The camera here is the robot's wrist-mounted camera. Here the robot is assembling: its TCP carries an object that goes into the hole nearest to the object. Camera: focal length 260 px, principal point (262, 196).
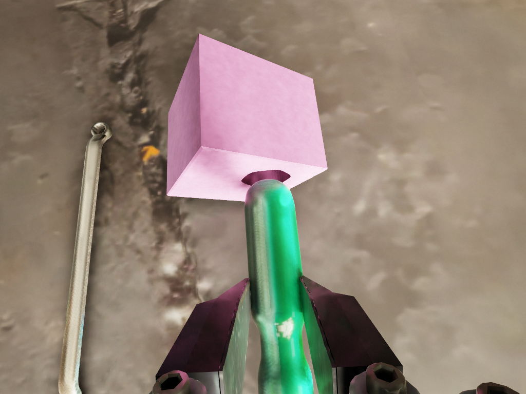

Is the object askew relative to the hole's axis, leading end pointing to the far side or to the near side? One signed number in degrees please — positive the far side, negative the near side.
-1
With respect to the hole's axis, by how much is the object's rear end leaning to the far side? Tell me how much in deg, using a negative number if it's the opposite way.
1
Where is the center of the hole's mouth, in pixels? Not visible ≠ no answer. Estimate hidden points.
(265, 178)
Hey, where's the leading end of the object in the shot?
(266, 180)
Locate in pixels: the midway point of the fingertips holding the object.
(274, 283)
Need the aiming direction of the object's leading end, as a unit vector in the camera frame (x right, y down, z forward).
[-0.08, -0.96, 0.27]
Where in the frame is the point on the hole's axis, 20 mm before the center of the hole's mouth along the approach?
(270, 222)
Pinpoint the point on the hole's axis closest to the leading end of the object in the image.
(266, 182)
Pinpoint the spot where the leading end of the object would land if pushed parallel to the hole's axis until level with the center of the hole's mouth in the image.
(266, 177)
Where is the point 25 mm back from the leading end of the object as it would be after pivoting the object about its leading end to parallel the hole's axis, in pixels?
(272, 237)
